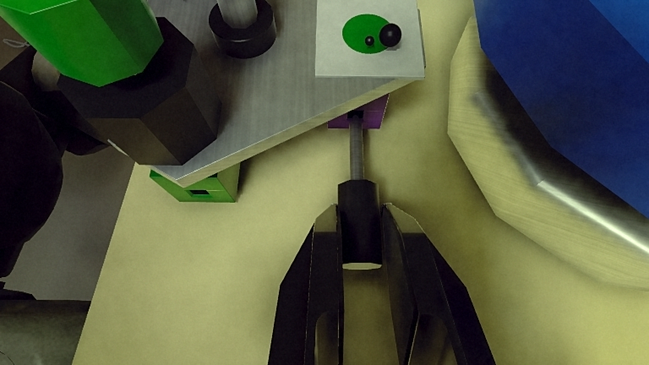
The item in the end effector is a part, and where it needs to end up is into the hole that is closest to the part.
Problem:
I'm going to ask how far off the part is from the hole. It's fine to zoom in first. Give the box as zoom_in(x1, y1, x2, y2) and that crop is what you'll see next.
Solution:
zoom_in(300, 60, 420, 180)
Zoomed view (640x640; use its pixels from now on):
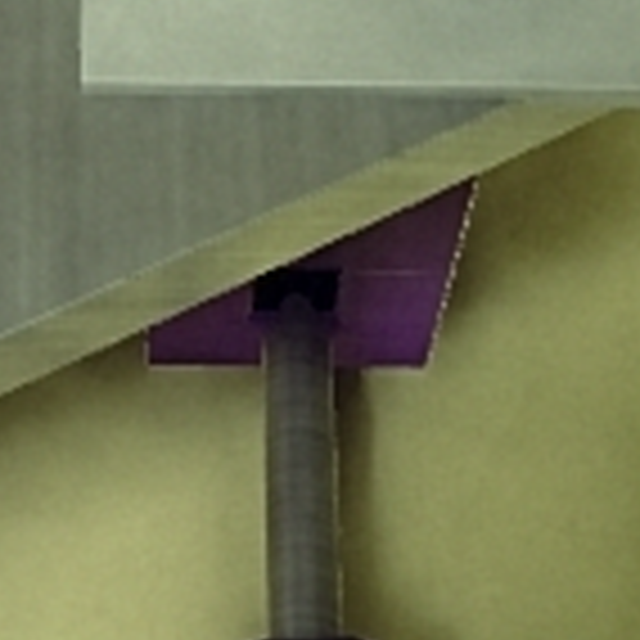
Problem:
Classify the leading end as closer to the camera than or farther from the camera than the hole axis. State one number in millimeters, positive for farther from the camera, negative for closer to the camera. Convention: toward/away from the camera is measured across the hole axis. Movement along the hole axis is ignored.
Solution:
-2.0
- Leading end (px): (295, 298)
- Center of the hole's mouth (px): (296, 295)
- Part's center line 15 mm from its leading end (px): (300, 483)
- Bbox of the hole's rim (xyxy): [253, 271, 341, 318]
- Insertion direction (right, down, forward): [0.02, -0.93, 0.38]
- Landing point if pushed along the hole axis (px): (294, 280)
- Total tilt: 0.8 deg
